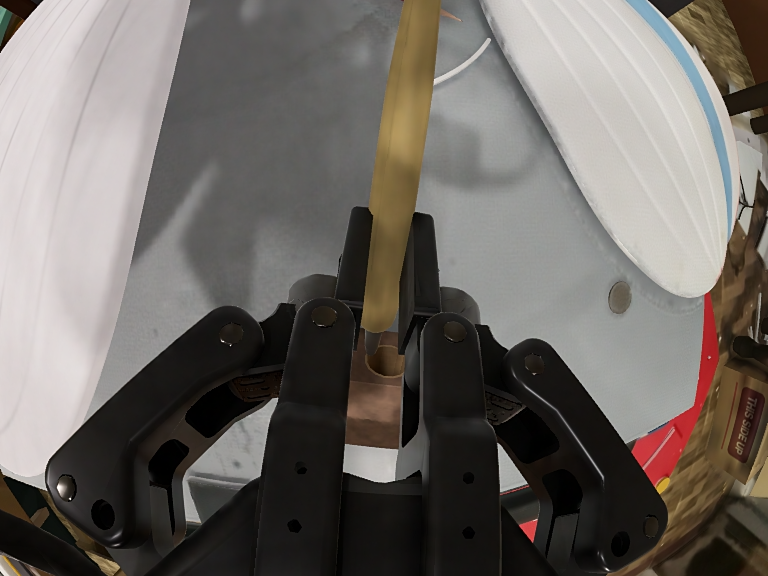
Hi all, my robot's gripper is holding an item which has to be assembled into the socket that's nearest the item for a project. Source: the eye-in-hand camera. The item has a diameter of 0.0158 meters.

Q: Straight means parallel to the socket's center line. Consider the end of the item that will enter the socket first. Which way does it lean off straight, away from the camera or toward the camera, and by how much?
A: Away from the camera, 5°
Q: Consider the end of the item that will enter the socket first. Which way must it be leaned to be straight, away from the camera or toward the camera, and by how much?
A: Toward the camera, 5°
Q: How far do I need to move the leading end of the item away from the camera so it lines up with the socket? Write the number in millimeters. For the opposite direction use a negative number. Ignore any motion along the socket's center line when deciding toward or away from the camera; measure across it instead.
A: -1.8
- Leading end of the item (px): (370, 352)
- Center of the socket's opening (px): (387, 360)
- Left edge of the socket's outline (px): (367, 357)
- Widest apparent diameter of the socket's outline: 42 px
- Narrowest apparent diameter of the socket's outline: 29 px
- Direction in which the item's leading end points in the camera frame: [-0.12, 0.78, 0.62]
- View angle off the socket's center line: 45°
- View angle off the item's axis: 41°
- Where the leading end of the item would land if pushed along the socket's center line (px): (370, 354)
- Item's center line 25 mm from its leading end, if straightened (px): (377, 304)
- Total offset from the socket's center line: 7.8 mm
